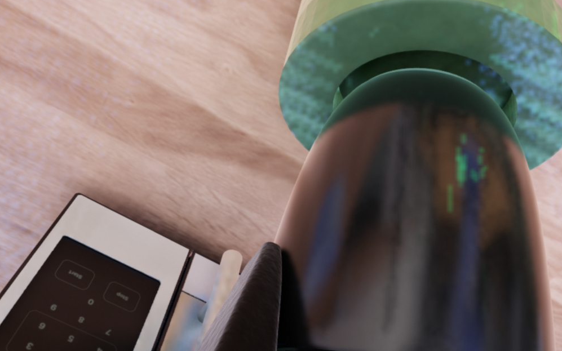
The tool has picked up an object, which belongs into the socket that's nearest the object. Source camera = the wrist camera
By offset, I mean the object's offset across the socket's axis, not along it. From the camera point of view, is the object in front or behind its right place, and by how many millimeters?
In front, 6 mm
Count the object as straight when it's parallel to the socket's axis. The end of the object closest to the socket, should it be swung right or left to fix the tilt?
It should be swung left.
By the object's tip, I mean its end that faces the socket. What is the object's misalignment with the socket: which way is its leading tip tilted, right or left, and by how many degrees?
Right, 2.9 degrees
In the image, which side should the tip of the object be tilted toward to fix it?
Left
